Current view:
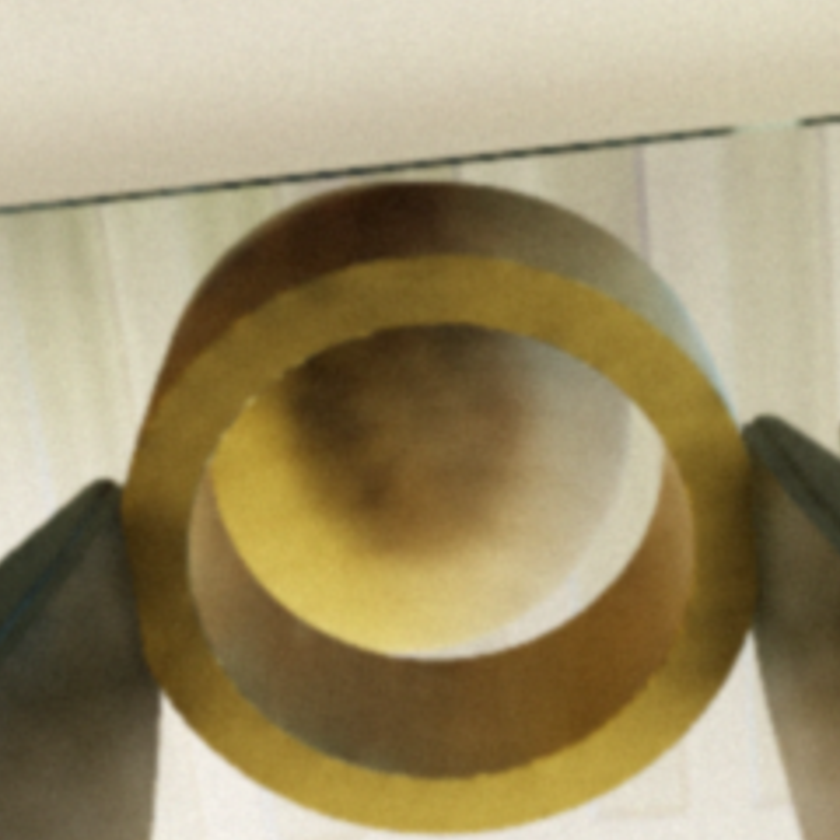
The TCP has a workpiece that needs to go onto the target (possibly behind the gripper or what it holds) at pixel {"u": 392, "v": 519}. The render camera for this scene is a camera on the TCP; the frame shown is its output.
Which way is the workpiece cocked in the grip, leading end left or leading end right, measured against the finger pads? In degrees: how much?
0.1 degrees right
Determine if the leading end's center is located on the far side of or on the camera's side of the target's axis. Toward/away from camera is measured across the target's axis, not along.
Camera's side
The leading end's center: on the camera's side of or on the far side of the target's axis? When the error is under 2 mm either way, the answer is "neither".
Camera's side
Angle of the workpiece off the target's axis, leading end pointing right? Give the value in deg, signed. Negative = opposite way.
-0.2
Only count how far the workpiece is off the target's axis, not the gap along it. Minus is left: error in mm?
3.3 mm
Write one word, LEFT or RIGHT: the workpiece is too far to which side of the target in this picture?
RIGHT
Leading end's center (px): [436, 459]
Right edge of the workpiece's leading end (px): [727, 458]
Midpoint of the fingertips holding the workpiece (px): [422, 492]
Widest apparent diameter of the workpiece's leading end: 581 px
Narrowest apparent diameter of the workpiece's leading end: 529 px
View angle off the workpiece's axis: 24.5 degrees
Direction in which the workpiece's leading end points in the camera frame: [0.01, -0.33, 0.94]
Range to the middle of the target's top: 15.2 cm
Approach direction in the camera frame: [0.01, -0.33, 0.94]
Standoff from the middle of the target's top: 9.8 mm
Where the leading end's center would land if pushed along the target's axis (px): [435, 405]
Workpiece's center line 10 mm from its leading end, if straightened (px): [438, 523]
